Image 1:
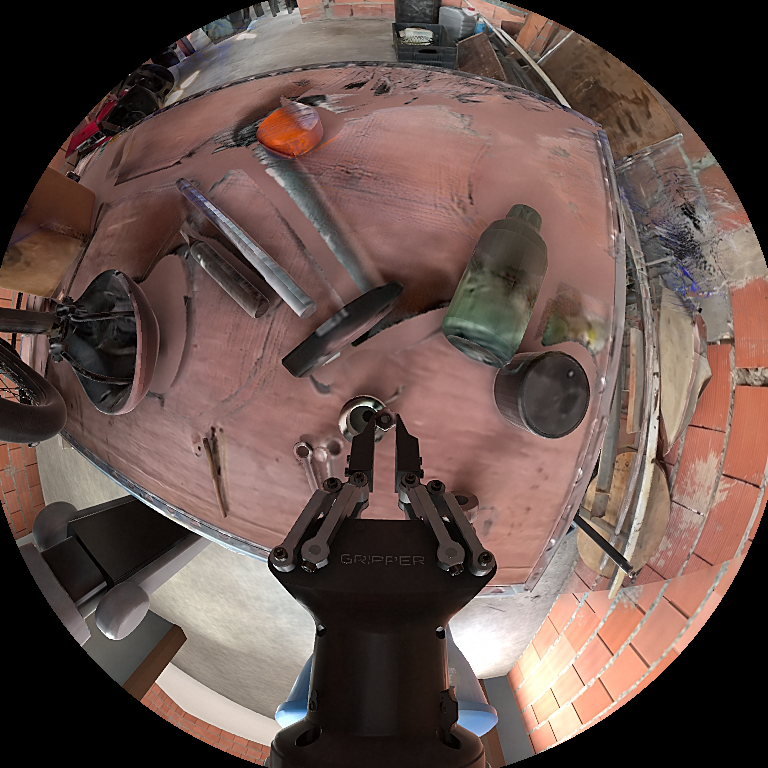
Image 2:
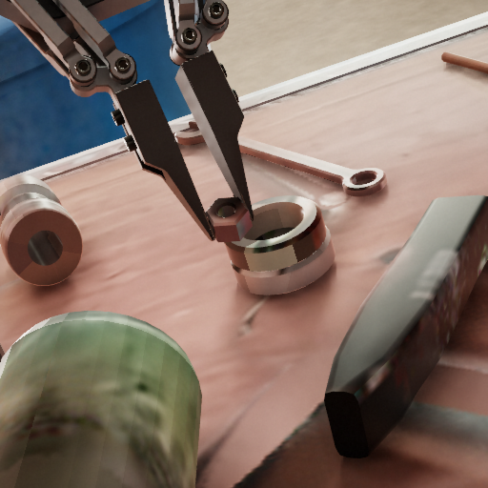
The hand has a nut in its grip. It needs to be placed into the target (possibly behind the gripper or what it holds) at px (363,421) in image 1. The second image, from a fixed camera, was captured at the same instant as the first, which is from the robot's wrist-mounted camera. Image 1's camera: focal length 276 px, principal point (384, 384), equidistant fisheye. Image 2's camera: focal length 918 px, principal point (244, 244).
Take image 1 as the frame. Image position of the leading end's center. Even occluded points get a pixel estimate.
(385, 420)
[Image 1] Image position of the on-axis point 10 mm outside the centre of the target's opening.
(362, 424)
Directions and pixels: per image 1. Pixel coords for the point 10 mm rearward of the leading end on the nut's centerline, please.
(385, 418)
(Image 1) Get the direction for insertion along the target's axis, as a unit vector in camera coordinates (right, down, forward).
[0.03, -0.05, 1.00]
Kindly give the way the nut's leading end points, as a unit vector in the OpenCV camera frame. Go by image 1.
[0.00, 0.24, 0.97]
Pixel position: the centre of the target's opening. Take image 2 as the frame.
(270, 220)
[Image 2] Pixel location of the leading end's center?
(231, 229)
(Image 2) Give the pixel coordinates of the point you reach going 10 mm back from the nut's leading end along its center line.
(226, 209)
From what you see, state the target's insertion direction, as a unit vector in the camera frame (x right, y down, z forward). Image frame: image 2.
[0.26, 0.82, 0.50]
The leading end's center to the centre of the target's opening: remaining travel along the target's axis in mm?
5.4 mm
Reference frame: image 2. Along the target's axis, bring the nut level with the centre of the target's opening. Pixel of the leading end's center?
(235, 241)
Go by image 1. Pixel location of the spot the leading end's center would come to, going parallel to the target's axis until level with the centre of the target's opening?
(385, 418)
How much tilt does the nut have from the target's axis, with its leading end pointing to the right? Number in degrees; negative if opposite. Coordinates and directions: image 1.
-2
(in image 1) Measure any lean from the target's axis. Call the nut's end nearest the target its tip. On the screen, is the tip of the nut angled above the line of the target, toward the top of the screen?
No
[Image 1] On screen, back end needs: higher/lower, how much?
Lower, 16°
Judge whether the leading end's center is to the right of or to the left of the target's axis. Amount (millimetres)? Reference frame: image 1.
16.0 mm right
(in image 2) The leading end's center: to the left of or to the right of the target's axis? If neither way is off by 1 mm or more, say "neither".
left
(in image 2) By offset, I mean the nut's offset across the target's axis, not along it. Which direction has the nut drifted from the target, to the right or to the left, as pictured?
It has drifted to the left.
